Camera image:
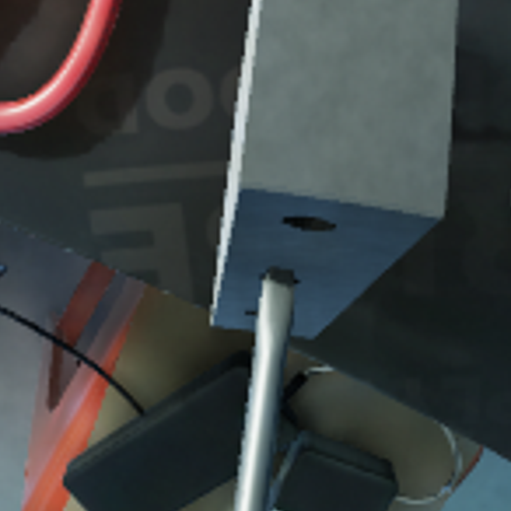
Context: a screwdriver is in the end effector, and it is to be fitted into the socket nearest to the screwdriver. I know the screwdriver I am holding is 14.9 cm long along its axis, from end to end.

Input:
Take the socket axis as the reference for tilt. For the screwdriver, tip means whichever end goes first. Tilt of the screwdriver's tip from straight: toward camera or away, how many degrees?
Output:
Away, 10°
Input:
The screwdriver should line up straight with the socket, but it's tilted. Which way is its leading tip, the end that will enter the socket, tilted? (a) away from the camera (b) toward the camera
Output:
a
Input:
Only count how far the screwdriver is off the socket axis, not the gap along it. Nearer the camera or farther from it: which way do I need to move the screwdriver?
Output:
Farther from it.
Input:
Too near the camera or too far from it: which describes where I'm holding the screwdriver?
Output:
Too near the camera.
